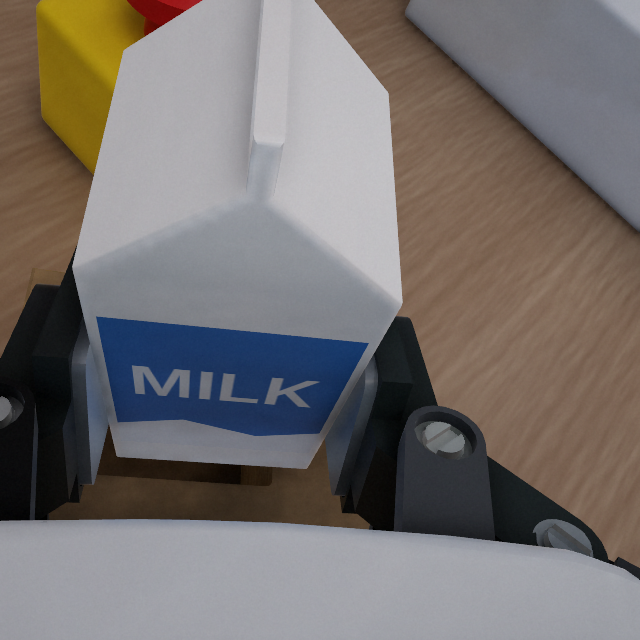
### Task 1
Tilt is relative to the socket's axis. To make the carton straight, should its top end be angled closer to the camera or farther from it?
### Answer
It should be angled farther from the camera.

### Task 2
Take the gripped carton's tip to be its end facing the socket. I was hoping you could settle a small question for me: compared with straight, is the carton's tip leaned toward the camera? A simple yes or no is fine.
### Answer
No

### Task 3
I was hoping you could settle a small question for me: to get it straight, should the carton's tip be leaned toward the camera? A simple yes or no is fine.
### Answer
Yes

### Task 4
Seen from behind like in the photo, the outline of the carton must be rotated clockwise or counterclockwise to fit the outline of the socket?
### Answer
counterclockwise

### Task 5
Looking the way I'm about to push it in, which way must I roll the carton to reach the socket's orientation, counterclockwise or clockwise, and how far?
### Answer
Counterclockwise, 2°.

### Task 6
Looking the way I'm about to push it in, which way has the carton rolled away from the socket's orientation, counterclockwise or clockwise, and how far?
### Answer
Clockwise, 2°.

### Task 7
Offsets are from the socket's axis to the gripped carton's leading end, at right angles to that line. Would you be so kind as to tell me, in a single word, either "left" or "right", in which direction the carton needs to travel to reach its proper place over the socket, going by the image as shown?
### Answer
left

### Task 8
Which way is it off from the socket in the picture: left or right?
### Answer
Right

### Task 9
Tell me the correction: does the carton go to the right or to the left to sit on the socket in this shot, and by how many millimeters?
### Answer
To the left, 5.8 millimeters

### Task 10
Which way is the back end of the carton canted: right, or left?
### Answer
It's canted left.

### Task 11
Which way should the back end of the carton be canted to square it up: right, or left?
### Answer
It should be canted right.
